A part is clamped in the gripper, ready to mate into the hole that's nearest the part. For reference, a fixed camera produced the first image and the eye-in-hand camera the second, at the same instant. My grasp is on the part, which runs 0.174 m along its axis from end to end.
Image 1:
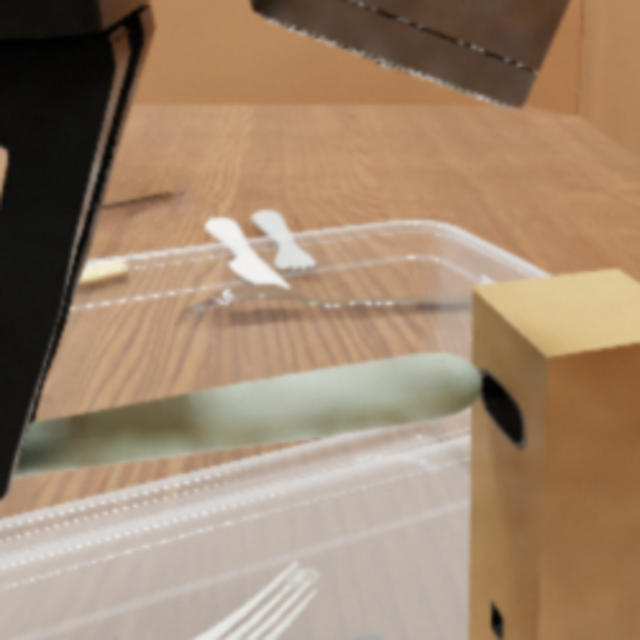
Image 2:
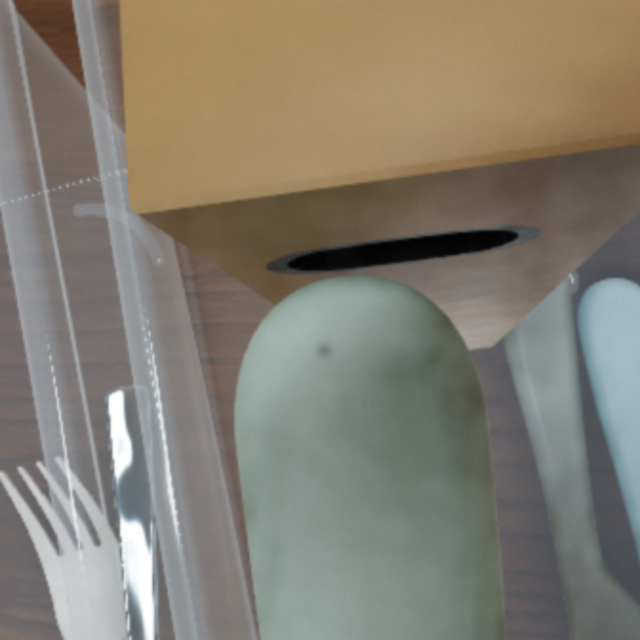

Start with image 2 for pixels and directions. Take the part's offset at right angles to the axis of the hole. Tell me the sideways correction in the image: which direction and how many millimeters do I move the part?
Right, 5.9 mm
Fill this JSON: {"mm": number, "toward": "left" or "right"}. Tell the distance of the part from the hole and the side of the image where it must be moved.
{"mm": 5.9, "toward": "right"}
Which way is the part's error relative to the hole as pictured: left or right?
Left
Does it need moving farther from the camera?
Yes.
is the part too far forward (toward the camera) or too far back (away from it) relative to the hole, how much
too far forward, 4.6 mm
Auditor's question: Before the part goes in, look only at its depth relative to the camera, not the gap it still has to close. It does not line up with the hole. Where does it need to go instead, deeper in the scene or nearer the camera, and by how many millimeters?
Deeper in the scene, 4.6 mm
